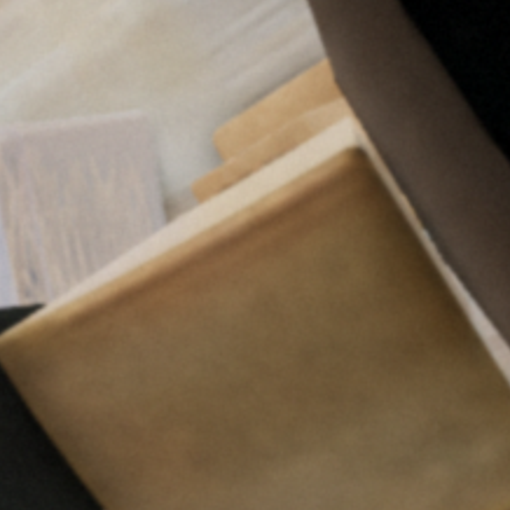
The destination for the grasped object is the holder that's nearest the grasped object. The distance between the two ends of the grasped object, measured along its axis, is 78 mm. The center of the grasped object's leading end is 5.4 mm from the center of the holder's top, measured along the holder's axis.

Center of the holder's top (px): [280, 213]
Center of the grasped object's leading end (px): [316, 256]
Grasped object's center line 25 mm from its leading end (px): [310, 291]
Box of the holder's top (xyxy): [185, 112, 383, 305]
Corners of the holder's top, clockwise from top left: [185, 185], [303, 112], [383, 240], [259, 305]
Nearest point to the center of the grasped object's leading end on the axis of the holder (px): [273, 219]
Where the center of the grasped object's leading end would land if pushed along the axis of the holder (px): [322, 249]
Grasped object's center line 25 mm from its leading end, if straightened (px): [281, 300]

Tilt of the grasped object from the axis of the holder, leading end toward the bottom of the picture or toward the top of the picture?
Down

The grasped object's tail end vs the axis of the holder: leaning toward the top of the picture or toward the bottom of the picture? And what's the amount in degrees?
Up, 5°

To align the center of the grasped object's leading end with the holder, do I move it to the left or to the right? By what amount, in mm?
Left, 9.1 mm

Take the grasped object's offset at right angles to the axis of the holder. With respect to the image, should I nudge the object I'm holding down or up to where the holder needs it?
up

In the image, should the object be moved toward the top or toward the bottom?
Top

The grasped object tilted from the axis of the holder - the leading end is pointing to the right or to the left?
Left

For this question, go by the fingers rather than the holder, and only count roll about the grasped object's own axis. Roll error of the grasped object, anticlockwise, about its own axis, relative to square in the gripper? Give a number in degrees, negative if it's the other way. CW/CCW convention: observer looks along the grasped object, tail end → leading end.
0
